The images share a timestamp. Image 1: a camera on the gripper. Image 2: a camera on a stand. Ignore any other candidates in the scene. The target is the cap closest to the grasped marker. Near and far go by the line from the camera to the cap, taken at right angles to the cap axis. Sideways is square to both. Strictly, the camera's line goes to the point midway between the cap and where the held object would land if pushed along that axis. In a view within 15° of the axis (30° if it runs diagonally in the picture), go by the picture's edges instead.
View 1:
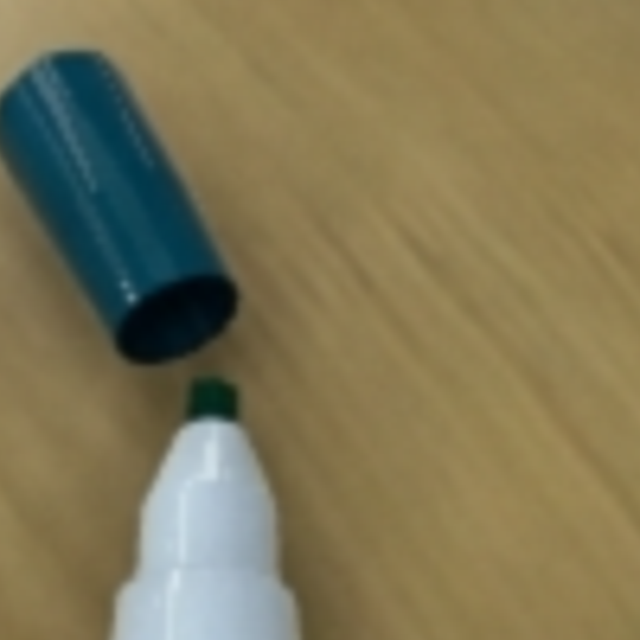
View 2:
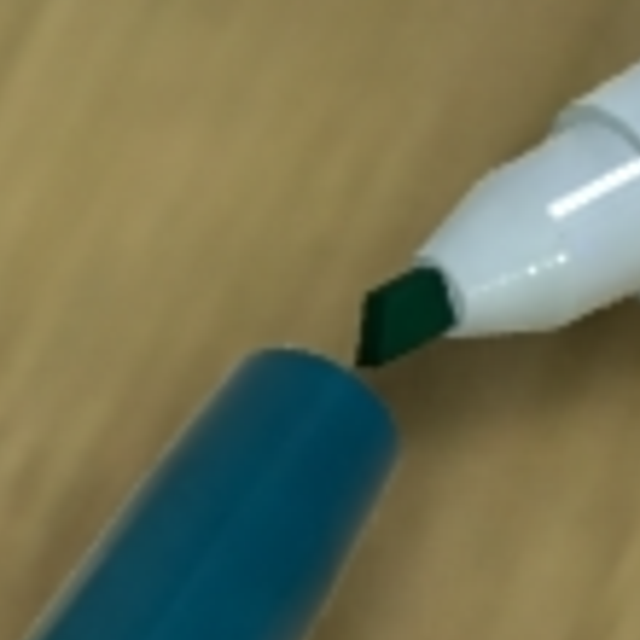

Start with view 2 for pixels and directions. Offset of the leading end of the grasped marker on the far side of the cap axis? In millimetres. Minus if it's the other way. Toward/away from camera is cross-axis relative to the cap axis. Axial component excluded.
-0.6
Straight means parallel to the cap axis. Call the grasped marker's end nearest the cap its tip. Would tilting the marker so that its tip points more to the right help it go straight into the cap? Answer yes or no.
yes
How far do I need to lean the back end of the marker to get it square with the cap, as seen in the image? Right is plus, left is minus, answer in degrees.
-25°
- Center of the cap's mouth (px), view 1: (178, 320)
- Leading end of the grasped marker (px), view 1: (209, 376)
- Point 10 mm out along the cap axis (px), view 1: (219, 395)
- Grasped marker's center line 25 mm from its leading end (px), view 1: (200, 611)
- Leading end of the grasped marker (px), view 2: (360, 350)
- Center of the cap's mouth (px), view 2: (311, 424)
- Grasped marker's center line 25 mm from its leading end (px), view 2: (624, 212)
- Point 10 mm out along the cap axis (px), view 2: (369, 337)
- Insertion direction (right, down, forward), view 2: [-0.42, 0.62, -0.66]
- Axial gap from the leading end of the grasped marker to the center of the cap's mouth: 7.9 mm
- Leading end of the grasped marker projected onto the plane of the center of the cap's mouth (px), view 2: (314, 419)
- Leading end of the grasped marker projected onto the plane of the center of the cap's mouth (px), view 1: (176, 317)
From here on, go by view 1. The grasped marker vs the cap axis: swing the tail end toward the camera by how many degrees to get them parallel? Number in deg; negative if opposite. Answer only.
-8
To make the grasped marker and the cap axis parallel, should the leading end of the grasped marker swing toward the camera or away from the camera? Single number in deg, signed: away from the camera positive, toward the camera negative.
-8
